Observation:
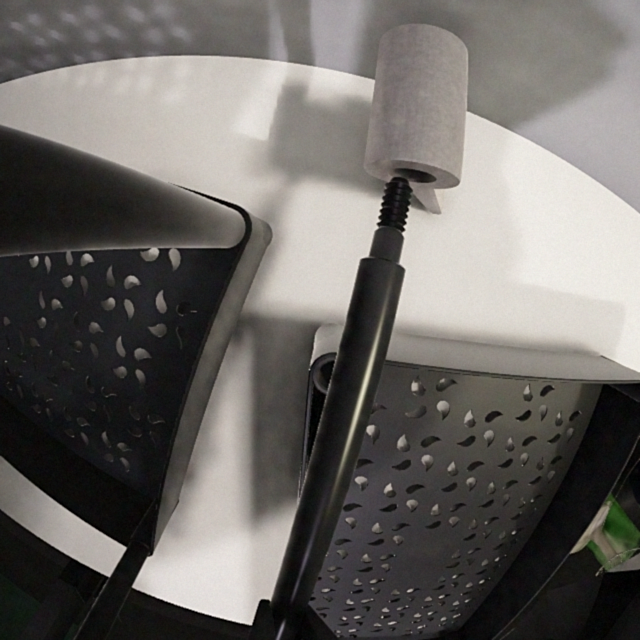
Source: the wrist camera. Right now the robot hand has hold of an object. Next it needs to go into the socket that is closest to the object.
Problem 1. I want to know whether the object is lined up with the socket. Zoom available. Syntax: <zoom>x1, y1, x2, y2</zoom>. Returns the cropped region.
<zoom>320, 110, 530, 320</zoom>
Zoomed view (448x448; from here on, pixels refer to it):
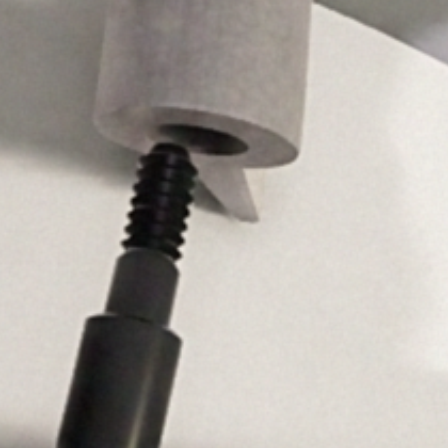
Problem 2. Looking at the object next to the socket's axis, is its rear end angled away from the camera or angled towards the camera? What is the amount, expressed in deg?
towards, 14 deg
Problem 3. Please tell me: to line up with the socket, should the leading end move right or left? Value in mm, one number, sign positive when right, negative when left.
3.2
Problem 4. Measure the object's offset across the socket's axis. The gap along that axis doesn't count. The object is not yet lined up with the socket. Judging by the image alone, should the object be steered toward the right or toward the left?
Toward the right
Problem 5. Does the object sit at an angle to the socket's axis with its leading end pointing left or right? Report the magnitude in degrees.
right, 3 deg
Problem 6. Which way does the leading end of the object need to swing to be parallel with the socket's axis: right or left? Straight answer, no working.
left
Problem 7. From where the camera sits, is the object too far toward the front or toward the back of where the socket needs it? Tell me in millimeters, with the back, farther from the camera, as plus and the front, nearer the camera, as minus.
-2.1 mm
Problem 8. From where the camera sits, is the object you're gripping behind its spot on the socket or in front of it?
In front
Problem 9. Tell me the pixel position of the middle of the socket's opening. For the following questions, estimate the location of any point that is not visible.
(196, 140)
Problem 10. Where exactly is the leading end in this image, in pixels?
(170, 152)
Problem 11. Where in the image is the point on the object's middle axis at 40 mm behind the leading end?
(107, 445)
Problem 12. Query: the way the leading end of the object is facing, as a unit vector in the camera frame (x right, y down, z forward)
[0.24, -0.97, 0.02]
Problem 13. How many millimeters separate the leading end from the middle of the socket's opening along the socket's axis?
2.7 mm
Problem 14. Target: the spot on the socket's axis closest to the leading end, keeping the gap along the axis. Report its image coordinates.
(194, 159)
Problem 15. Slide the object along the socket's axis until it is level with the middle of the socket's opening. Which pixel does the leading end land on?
(173, 132)
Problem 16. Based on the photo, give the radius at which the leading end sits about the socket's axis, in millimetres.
3.9 mm
